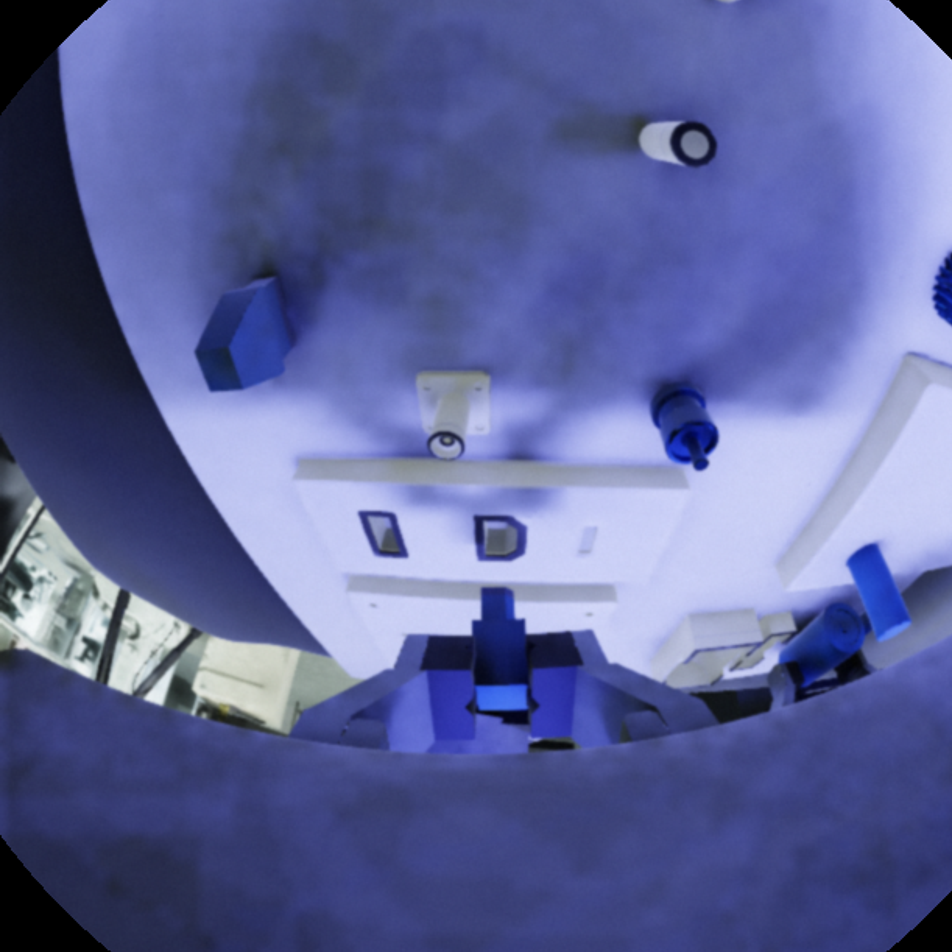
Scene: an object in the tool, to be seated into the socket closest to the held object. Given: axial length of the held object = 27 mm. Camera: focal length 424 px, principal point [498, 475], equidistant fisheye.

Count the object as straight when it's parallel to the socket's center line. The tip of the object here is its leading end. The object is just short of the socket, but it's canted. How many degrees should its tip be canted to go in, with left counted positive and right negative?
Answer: -4.1°
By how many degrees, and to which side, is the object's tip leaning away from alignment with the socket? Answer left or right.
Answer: 4.1 degrees, left
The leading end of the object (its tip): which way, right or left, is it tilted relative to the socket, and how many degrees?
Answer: Left, 4.1°
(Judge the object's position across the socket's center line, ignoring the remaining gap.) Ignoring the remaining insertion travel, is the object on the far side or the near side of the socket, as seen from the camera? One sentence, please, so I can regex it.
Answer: It is on the near side.
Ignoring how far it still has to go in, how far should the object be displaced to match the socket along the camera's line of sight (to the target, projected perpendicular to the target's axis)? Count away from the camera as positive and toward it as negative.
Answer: +5 mm
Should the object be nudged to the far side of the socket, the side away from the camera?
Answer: Yes
